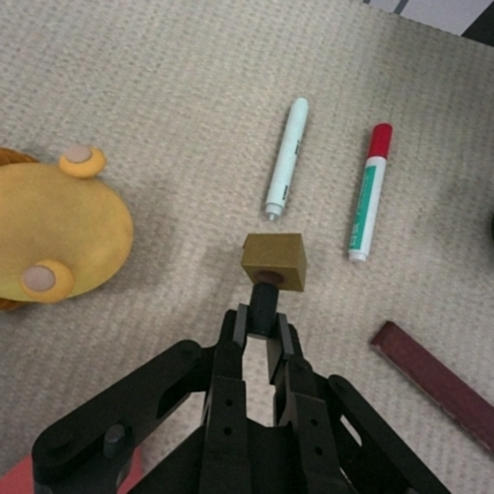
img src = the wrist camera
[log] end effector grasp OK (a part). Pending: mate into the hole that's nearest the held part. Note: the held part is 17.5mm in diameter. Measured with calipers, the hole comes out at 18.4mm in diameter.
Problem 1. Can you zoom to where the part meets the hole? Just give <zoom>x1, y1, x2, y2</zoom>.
<zoom>210, 240, 320, 350</zoom>
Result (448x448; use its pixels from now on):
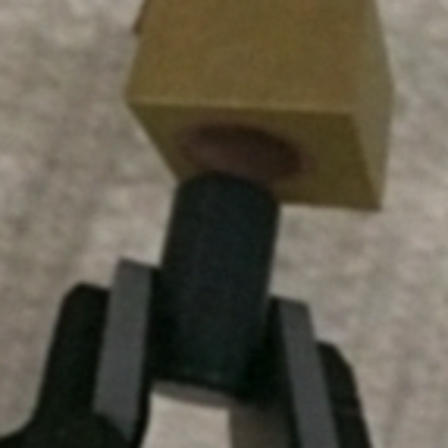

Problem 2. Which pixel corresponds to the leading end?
(228, 193)

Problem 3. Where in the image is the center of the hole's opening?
(243, 153)

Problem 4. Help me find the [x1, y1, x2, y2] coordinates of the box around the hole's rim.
[185, 124, 302, 179]

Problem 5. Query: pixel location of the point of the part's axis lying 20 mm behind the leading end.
(207, 316)

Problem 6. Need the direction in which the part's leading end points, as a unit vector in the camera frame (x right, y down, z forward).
[0.20, -0.85, 0.50]

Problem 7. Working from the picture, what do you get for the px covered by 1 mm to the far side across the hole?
2.7

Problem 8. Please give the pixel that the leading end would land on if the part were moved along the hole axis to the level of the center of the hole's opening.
(231, 174)

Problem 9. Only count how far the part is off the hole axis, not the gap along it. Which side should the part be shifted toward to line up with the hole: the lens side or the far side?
the lens side
